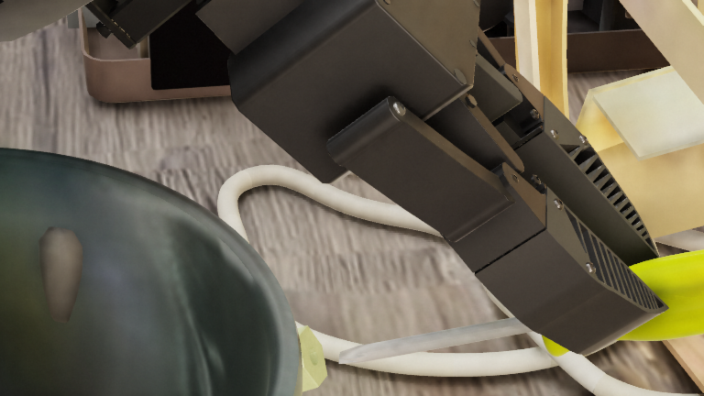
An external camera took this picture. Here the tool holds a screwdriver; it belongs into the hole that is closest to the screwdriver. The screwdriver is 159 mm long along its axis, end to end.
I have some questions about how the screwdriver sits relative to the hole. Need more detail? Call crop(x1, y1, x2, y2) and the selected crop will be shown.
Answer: crop(280, 266, 410, 396)
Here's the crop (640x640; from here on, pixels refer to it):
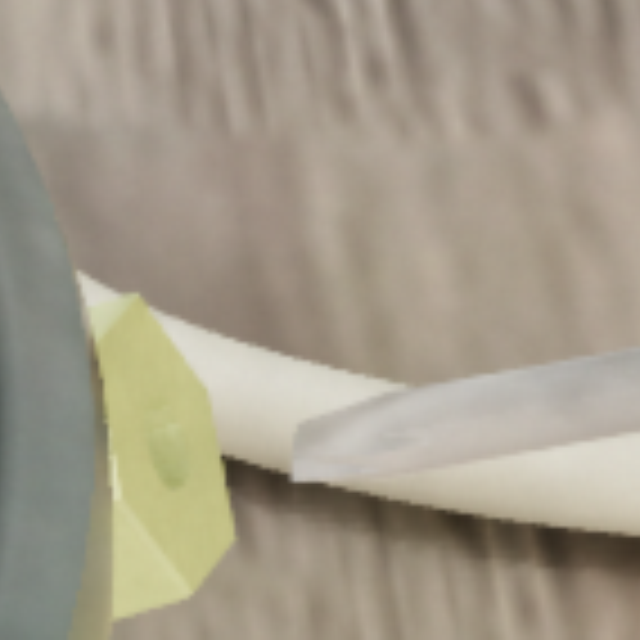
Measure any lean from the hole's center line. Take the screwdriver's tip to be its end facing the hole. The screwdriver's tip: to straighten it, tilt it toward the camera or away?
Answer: Away, by 5°.
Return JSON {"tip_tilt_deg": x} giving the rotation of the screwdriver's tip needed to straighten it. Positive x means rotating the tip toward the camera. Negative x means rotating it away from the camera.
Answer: {"tip_tilt_deg": -5}
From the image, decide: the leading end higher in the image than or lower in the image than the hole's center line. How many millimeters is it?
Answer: lower, 3.2 mm
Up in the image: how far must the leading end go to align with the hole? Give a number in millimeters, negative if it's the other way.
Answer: +3.2
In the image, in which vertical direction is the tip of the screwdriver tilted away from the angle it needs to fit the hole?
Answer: Up
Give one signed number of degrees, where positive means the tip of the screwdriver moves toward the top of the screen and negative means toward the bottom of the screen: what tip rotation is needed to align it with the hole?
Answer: -6
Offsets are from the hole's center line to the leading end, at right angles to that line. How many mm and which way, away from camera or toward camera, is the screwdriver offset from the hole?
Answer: 1.5 mm away from the camera.
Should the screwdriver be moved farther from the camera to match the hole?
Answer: No
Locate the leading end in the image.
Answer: (294, 452)
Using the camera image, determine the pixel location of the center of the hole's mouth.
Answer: (165, 443)
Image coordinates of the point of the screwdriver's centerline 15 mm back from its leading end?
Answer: (501, 415)
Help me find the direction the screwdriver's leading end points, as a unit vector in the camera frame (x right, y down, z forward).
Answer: [-0.95, 0.20, 0.25]
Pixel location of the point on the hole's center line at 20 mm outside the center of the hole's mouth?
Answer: (426, 365)
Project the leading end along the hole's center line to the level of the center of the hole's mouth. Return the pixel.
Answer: (186, 484)
